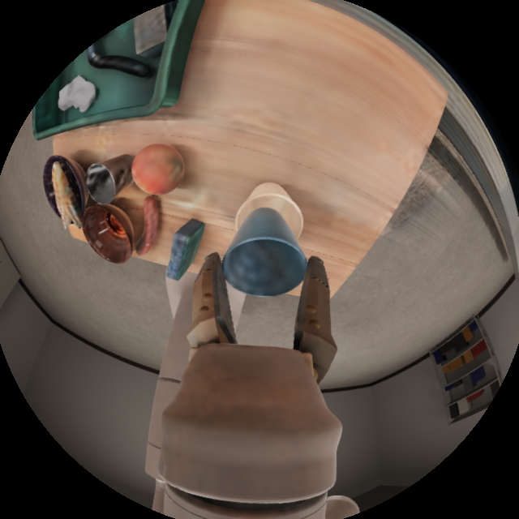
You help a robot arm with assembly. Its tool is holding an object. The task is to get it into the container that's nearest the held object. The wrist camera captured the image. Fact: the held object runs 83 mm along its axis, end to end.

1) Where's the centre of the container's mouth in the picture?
(269, 225)
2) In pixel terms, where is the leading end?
(264, 223)
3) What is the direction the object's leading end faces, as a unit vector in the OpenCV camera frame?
[0.03, -0.69, 0.72]
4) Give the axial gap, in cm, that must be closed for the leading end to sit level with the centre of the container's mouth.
Unclear from this far: about 0 to 2.5 cm. A closer look would settle it.
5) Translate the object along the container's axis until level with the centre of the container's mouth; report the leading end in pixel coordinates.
(264, 222)
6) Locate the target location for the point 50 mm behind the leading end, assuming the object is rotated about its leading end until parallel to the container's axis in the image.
(264, 247)
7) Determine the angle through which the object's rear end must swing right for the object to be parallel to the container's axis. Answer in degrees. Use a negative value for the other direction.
0
